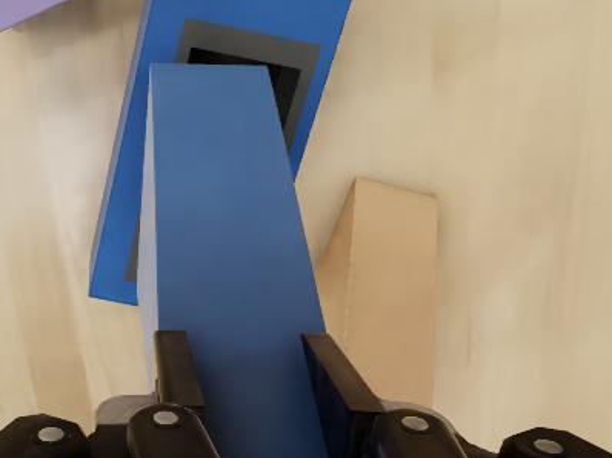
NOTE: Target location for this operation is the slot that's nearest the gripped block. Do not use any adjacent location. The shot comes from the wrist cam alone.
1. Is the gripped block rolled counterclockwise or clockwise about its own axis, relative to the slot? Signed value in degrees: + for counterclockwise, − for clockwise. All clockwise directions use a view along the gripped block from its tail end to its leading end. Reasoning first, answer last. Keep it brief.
Across its leading end, its midline runs from (142,182) to (252,186)
Matched to the slot, that would run from (143,173) to (251,195)
So it's rolled about 9° counterclockwise
=> 9

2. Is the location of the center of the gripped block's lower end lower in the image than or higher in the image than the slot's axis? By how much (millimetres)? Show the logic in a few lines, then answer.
Leading end at (197,184), slot at (216,170)
Gap along the axis ≈ 24.5 mm
Pushed straight in, it lands at (190,168)
Its miss has a component of 1.4 px up in the image
Scale that way ≈ 2.8 px/mm
Offset = 1.4 / 2.8 = 0.5 mm
=> Higher, 0.5 mm

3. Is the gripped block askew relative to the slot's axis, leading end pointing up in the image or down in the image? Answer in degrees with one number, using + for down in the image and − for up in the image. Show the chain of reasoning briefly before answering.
Leading end at (197,184)
50 mm back along its center line: (218,223)
If it were straight, that would be at (218,227)
The difference has a component of 3.6 px up in the image
At about 3.61 px/mm, that's 3.6 / 3.61 = 1.0 mm
Its tail end leans asin(1.0 / 50) = 1° that way, so its leading end points down in the image
=> 1

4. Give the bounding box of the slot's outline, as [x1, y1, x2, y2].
[139, 45, 301, 280]

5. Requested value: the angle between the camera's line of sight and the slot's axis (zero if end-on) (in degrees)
15°

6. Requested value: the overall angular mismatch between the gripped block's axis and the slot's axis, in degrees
1°
